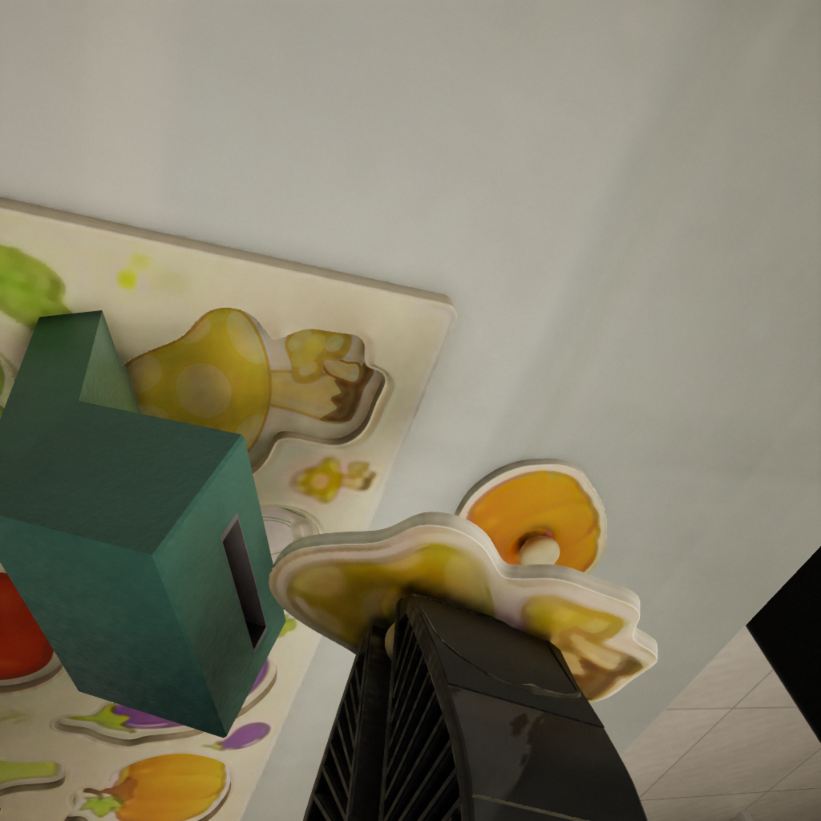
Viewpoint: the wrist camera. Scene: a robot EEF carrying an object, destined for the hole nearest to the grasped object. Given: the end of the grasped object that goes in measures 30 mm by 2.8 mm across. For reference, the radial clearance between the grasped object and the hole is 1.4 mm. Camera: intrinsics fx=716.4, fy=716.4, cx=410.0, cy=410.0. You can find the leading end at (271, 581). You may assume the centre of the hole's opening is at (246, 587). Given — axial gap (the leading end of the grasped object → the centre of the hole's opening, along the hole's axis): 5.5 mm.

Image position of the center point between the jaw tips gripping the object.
(449, 633)
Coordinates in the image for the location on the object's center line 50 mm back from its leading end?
(548, 631)
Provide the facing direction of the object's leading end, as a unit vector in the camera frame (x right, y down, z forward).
[-0.97, -0.12, 0.19]
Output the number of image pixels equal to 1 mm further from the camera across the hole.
2.2
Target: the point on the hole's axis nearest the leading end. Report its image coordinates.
(273, 594)
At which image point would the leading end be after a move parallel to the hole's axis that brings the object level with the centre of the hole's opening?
(244, 574)
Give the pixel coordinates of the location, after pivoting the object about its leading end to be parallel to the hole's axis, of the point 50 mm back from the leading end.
(545, 652)
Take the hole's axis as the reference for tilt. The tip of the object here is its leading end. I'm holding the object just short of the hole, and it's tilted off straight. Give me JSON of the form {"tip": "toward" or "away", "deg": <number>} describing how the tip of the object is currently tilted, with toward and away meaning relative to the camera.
{"tip": "toward", "deg": 2}
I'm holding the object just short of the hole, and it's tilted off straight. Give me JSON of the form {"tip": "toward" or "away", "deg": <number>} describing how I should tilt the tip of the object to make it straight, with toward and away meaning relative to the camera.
{"tip": "away", "deg": 2}
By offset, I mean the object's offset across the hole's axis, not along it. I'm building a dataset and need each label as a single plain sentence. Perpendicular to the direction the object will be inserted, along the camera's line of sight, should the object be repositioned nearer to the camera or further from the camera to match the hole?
It should be repositioned further from the camera.
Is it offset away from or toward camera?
Toward
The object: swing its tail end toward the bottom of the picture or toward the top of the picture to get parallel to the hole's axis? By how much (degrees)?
down, 4°
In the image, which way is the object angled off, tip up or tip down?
Tip down
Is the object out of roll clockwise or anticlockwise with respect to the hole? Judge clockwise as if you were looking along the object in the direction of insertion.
anticlockwise
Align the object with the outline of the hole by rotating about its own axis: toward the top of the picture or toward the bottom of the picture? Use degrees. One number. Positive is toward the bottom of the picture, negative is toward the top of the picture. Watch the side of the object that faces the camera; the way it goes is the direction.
-2
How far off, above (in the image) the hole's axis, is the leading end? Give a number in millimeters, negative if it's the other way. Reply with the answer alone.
2.2
